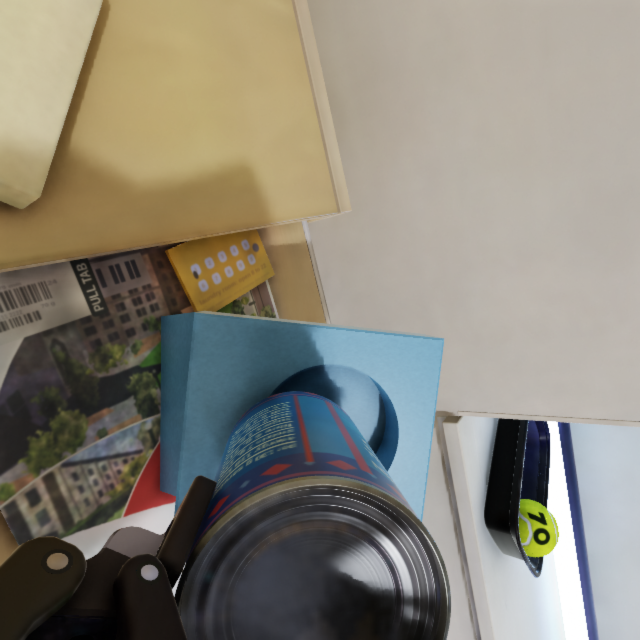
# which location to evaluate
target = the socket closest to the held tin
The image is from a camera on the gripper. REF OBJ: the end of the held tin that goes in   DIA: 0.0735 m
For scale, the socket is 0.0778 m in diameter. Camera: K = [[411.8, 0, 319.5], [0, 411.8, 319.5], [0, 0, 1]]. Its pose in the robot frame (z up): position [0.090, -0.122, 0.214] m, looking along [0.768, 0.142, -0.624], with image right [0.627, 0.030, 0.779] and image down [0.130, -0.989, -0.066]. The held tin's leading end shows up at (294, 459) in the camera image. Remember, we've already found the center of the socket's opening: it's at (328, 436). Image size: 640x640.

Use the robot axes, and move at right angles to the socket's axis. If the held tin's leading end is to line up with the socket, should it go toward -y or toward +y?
+y
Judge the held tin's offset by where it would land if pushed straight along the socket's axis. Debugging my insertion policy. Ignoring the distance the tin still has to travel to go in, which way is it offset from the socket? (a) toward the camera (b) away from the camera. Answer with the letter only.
b
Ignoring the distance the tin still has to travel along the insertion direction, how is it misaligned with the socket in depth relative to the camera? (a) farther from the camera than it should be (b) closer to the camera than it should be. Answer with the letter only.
a
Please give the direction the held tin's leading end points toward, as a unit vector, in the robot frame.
[0.69, 0.17, -0.70]
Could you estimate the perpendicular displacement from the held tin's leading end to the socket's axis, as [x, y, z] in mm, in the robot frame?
[11.2, 12.1, 13.9]
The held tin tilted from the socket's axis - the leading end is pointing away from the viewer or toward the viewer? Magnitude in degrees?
0.9° away
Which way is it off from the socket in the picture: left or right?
Left
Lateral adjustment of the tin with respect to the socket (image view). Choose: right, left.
Right
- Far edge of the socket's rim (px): (347, 503)
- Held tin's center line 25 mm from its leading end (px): (297, 478)
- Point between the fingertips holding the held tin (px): (303, 533)
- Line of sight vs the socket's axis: 20.2°
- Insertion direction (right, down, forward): [-0.12, -0.05, 0.99]
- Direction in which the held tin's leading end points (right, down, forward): [-0.11, -0.04, 0.99]
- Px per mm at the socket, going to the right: 1.9
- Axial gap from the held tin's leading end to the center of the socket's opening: 1 mm
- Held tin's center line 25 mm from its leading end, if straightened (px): (297, 479)
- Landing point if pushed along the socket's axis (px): (294, 458)
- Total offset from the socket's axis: 22 mm
